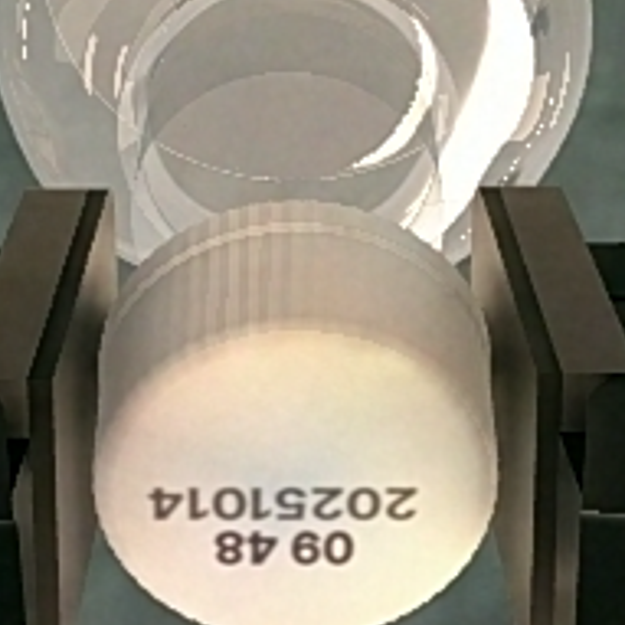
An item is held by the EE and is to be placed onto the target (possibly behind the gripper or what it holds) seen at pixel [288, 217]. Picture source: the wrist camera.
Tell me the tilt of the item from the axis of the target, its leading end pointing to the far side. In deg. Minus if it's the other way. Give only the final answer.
-6

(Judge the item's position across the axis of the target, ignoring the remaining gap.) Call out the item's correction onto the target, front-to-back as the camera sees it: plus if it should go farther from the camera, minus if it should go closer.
-9.8 mm

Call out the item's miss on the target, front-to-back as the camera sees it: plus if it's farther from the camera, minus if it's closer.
+9.8 mm

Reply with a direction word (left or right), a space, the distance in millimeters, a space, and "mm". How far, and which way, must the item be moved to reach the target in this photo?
left 0.8 mm

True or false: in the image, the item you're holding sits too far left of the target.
False
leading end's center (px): [295, 365]
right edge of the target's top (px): [445, 219]
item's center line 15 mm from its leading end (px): [296, 496]
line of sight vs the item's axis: 37°
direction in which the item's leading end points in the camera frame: [-0.03, -0.42, 0.91]
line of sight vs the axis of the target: 27°
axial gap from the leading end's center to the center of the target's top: 0.0058 m
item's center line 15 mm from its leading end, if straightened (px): [294, 477]
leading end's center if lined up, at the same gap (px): [287, 252]
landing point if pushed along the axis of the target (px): [296, 327]
